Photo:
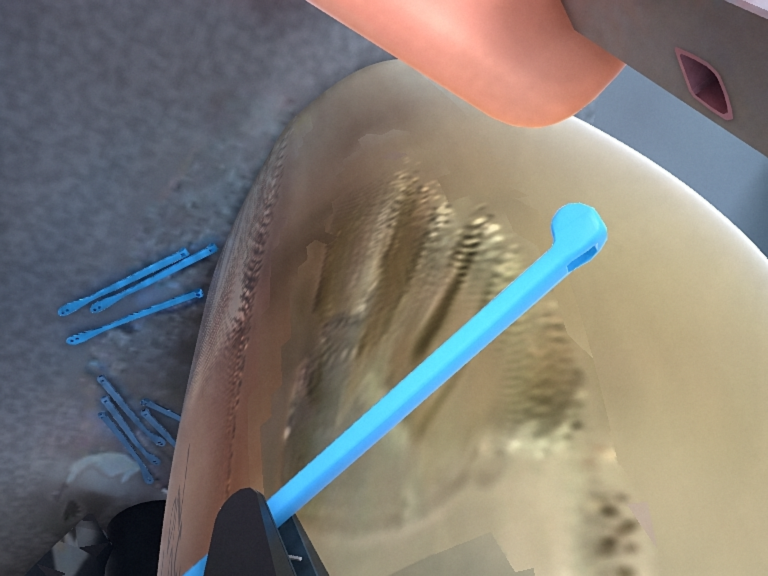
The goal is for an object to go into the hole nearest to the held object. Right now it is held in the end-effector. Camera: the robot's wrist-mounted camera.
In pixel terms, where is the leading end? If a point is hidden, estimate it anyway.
(597,218)
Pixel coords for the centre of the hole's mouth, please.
(704,84)
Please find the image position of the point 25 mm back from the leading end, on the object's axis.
(458,330)
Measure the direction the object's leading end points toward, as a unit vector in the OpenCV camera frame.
[0.77, -0.63, -0.08]
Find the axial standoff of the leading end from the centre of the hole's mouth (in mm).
24.6
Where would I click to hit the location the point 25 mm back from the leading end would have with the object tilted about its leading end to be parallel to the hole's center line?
(453,321)
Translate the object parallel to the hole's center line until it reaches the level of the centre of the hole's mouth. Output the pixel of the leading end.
(755,106)
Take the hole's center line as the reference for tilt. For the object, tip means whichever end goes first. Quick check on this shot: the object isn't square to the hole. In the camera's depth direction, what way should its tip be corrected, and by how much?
Toward the camera, 6.7°
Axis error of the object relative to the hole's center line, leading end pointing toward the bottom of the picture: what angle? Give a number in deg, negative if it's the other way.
-3.1
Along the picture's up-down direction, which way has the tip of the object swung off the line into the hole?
Upward
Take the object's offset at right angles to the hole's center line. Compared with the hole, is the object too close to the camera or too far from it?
Too close
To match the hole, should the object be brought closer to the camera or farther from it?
Farther
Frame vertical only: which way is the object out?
Toward the bottom
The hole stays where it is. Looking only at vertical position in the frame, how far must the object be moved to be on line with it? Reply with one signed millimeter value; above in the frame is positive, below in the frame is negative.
+6.5 mm
